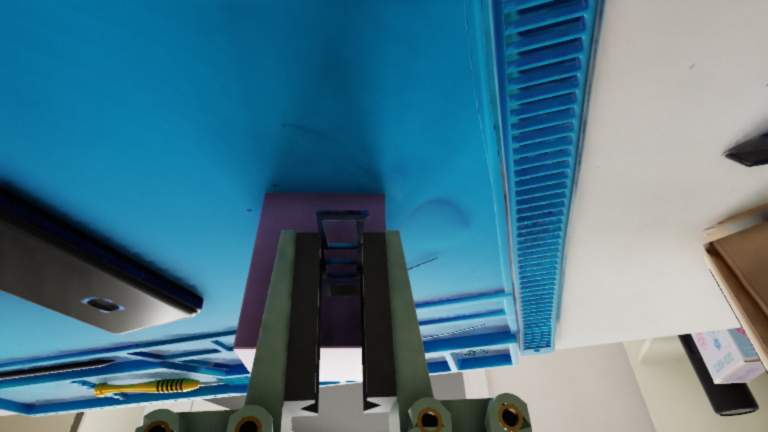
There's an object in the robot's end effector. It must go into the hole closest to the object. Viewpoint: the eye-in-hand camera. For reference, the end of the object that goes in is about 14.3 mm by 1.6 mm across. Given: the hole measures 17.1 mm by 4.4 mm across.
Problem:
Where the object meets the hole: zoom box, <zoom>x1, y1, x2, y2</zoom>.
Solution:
<zoom>270, 180, 420, 330</zoom>
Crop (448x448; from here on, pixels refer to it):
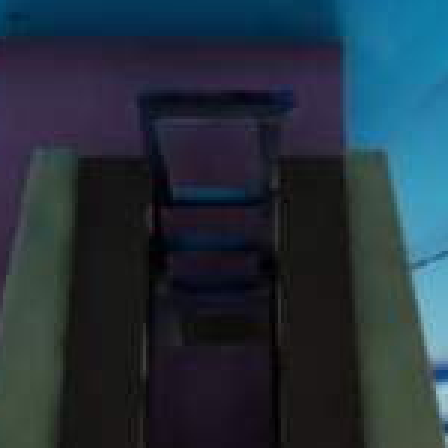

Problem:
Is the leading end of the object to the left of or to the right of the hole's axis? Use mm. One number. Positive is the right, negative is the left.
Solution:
-3.5

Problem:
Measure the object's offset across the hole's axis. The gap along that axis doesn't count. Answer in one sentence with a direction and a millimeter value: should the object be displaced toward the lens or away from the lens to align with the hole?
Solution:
It should be displaced 5.1 mm toward the lens.

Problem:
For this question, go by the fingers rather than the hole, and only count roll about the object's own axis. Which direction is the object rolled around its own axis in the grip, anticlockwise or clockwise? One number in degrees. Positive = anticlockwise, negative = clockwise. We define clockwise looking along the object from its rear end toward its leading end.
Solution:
-1

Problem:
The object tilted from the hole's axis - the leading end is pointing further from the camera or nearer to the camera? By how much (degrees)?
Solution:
nearer, 1°
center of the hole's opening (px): (246, 329)
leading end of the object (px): (214, 287)
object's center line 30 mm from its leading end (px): (206, 142)
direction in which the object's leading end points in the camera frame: [-0.05, 0.62, 0.78]
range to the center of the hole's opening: 15.3 cm
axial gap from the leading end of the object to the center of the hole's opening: 2.1 mm
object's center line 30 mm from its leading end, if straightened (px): (202, 145)
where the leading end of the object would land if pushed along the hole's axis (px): (215, 295)
